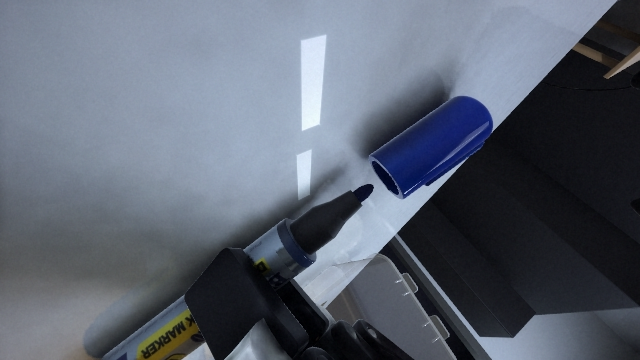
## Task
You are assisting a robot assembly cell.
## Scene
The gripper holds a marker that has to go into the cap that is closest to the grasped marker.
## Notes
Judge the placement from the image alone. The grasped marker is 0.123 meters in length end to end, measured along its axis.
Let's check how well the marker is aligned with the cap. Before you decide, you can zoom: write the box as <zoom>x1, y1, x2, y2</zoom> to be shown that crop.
<zoom>310, 150, 440, 280</zoom>
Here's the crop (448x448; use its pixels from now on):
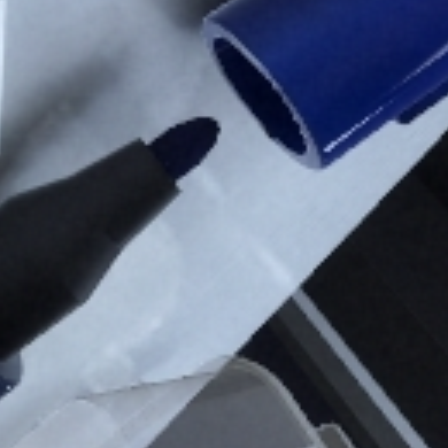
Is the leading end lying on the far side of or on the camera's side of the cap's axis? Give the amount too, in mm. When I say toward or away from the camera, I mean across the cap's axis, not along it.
3.1 mm to the far side
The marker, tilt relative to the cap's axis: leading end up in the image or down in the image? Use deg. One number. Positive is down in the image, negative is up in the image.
-1
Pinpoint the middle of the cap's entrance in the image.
(258, 95)
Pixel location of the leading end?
(218, 121)
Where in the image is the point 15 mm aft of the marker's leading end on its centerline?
(95, 212)
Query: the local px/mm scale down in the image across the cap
10.8
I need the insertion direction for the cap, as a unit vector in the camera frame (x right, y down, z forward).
[0.81, -0.58, 0.00]
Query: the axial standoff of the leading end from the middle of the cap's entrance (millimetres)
3.9
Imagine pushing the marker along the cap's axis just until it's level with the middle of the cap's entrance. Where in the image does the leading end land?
(250, 97)
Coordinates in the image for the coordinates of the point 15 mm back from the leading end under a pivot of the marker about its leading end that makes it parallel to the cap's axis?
(93, 209)
